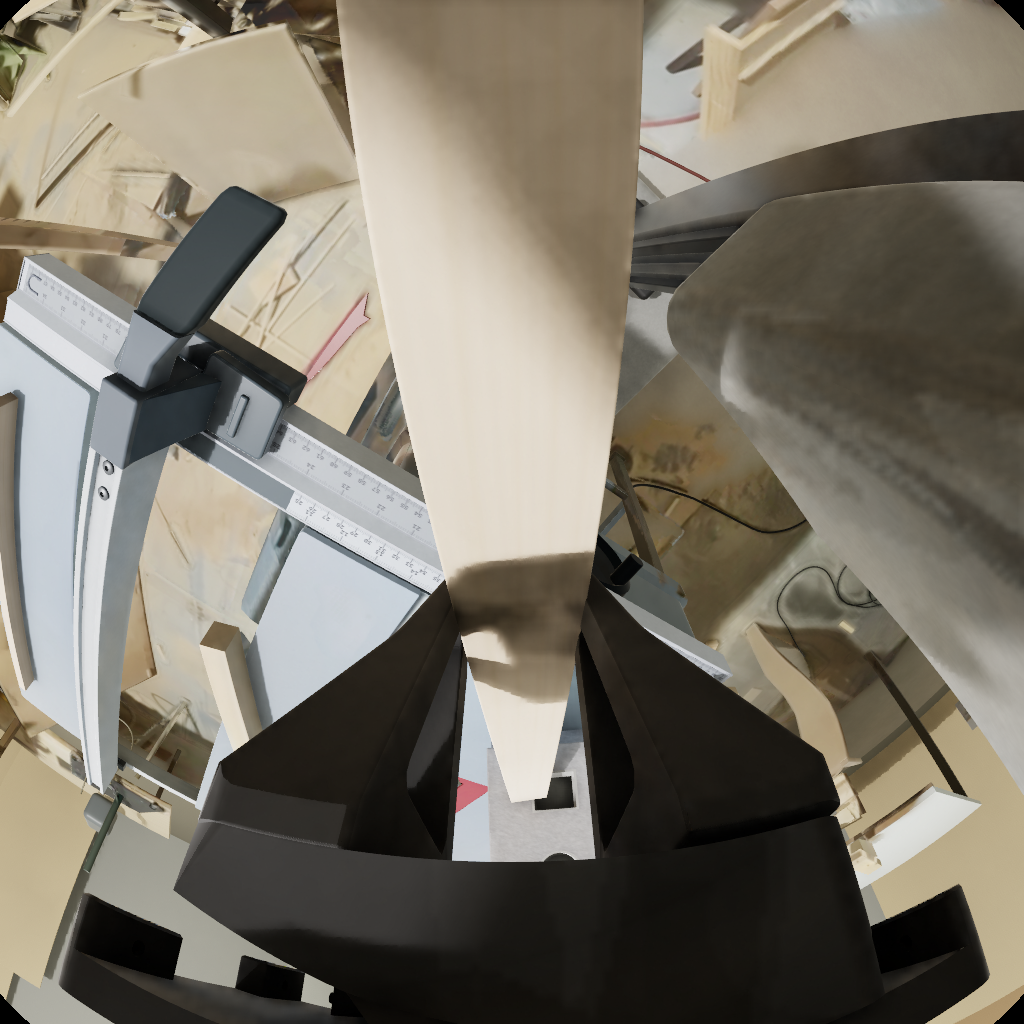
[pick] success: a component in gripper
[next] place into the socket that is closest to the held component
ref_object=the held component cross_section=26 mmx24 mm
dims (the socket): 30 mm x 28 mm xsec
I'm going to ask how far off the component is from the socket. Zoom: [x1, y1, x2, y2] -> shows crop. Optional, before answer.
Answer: [440, 710, 610, 880]
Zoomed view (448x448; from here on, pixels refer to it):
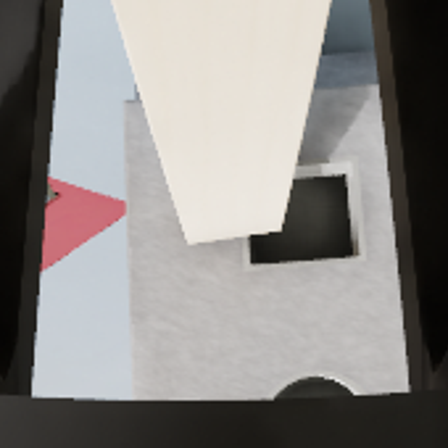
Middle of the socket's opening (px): (301, 213)
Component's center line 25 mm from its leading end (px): (227, 182)
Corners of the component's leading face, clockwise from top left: (175, 163), (267, 150), (281, 230), (187, 244)
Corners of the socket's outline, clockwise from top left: (244, 169), (351, 161), (360, 256), (250, 265)
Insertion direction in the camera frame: [0.05, 0.65, 0.76]
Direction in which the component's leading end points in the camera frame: [0.04, 0.66, 0.75]
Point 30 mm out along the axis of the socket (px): (305, 199)
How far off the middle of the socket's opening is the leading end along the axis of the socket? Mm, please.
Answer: Can't tell exactly when looking along the axis: roughly 0 to 34 mm. A look from the side would settle it.
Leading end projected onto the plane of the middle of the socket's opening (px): (228, 197)
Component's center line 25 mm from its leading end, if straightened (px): (226, 184)
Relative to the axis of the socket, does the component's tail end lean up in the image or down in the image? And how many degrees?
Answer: 1° up
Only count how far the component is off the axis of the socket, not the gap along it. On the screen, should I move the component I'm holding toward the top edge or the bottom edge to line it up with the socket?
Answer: bottom
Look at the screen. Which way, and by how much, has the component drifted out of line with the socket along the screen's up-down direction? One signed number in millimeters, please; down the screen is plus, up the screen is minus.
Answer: -5.3 mm
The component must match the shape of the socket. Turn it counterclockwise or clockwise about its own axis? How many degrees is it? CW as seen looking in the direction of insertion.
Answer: 6° clockwise
